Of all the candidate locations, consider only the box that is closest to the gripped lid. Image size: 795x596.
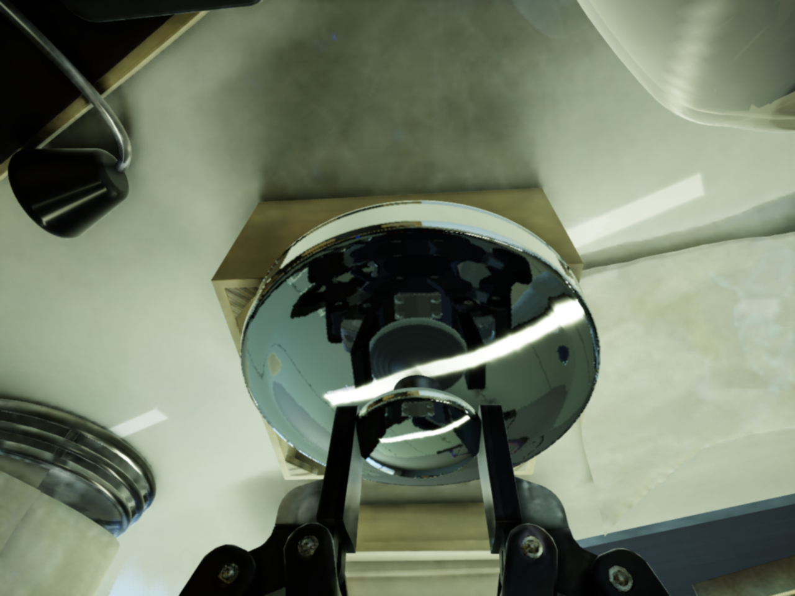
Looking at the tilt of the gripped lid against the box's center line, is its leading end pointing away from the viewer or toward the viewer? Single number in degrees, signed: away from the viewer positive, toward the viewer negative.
3.1

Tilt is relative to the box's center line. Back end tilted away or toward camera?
toward

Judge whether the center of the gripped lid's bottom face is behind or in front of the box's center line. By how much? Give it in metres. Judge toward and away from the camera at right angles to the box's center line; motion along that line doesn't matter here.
In front, 0.0287 m

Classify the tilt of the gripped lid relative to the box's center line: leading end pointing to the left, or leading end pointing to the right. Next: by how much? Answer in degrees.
Right, 1.0°
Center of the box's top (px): (402, 396)
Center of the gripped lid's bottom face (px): (417, 355)
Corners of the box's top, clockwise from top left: (205, 278), (585, 263), (536, 476), (284, 481)
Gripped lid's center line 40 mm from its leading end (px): (417, 440)
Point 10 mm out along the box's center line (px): (401, 414)
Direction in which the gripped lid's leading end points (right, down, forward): [0.04, -0.56, 0.82]
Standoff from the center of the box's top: 0.0041 m
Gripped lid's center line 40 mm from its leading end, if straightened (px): (419, 444)
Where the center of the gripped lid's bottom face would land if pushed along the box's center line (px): (417, 348)
